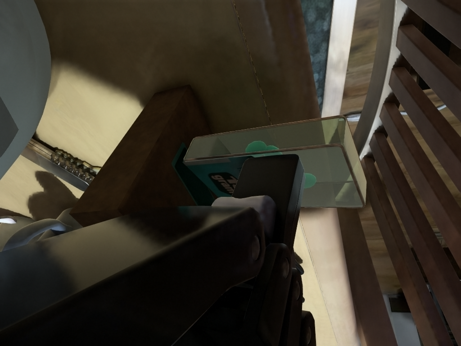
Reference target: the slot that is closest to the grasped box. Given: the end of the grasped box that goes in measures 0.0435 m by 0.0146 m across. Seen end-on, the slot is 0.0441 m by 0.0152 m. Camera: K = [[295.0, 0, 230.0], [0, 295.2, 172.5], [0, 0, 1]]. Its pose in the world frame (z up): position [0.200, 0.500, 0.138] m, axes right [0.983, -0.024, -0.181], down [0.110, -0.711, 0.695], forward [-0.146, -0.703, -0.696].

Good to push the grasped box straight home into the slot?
Not yet. Tilt the grasped box's rear end 3° up in the image and 12° away from the camera, pivoting on its leading end. Turn it 11° clockwise, as seen from its rear end. Shift the grasped box 6.0 mm down in the image and 0.7 mm towards the camera. Then slide it straight in.
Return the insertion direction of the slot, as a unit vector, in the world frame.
[-0.95, -0.31, 0.00]
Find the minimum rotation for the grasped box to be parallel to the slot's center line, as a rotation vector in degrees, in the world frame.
[-3, 10, -7]
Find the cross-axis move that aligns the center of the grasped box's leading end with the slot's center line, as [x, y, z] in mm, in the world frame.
[1.2, -3.7, 4.6]
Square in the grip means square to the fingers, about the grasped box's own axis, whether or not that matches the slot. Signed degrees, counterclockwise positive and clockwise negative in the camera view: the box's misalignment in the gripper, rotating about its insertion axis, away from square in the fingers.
10°
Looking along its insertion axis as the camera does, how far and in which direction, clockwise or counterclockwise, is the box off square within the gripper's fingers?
It's 10° counterclockwise off square in the fingers.
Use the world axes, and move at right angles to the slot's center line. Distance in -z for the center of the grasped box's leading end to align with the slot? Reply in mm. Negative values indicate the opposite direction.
-4.6
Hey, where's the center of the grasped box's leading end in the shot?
x=211, y=174
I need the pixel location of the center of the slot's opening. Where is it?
x=198, y=187
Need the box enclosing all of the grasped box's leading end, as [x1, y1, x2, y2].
[181, 136, 235, 207]
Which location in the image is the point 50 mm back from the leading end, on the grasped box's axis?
x=308, y=167
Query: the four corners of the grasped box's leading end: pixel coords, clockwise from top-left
x=191, y=136, x=235, y=184, x=228, y=207, x=181, y=161
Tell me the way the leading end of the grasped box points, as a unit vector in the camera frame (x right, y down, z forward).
[-0.83, 0.06, 0.55]
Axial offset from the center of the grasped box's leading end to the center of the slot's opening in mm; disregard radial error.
8.0 mm
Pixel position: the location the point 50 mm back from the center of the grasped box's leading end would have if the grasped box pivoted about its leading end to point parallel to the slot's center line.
x=313, y=161
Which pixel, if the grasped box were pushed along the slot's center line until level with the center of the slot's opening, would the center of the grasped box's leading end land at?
x=197, y=176
